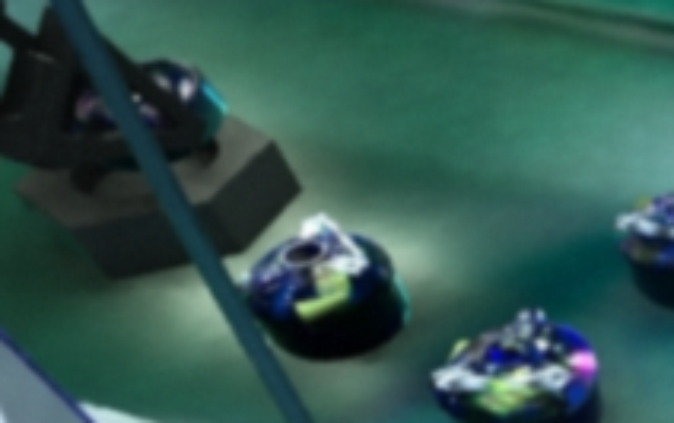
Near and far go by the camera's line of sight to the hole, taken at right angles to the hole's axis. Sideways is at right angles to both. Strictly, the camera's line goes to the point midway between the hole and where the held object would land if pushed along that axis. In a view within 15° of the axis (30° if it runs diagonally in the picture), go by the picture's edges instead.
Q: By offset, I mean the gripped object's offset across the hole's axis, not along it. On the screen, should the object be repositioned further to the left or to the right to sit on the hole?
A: It should be repositioned further to the left.
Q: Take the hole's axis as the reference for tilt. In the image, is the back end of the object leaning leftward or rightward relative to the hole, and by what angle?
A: Leftward, 11°
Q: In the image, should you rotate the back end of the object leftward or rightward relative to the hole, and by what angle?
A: Rightward, 11°
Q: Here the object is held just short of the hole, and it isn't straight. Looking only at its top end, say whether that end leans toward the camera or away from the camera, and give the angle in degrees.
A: Toward the camera, 4°
